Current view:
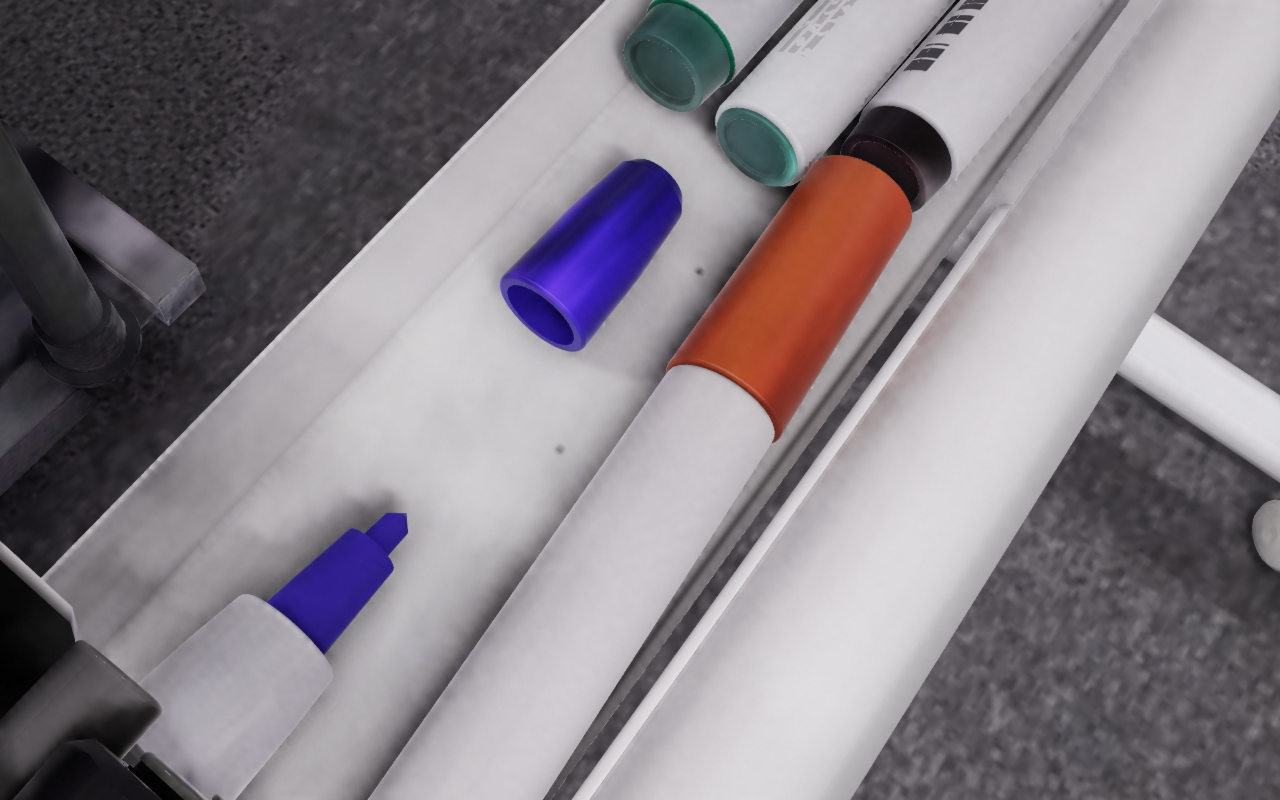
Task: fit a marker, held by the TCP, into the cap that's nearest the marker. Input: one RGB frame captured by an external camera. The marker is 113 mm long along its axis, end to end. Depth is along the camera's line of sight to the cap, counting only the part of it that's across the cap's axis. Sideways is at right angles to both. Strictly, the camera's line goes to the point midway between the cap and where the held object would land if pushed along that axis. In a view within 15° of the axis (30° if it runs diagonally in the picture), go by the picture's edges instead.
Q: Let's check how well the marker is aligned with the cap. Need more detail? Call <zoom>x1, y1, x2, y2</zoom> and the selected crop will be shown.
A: <zoom>250, 250, 790, 790</zoom>
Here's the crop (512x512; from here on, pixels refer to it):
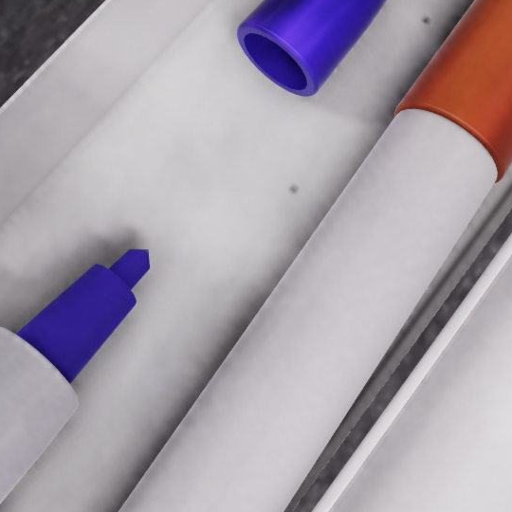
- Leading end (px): (148, 249)
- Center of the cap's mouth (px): (275, 62)
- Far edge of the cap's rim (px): (266, 73)
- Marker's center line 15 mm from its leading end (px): (73, 326)
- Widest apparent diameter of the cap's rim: 79 px
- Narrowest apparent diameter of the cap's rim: 29 px
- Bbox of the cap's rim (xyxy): [244, 33, 307, 90]
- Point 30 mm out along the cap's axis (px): (143, 212)
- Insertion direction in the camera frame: [0.58, -0.72, 0.37]
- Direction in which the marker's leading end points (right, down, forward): [0.58, -0.65, 0.50]
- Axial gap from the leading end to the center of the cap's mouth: 33 mm
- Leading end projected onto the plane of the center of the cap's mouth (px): (291, 83)
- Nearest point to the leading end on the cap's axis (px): (128, 229)
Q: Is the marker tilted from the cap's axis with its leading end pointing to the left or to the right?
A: Right
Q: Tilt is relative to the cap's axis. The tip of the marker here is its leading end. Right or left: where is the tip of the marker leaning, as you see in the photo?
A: right
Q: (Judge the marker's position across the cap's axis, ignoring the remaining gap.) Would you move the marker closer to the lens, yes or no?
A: Yes
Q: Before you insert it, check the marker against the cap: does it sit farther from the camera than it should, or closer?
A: Farther
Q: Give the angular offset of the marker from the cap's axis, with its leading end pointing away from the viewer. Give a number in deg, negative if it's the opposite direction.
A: +8
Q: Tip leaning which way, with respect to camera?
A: Away from the camera.
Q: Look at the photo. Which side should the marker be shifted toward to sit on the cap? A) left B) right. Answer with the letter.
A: A
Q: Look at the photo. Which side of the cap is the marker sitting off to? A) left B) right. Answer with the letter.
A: B
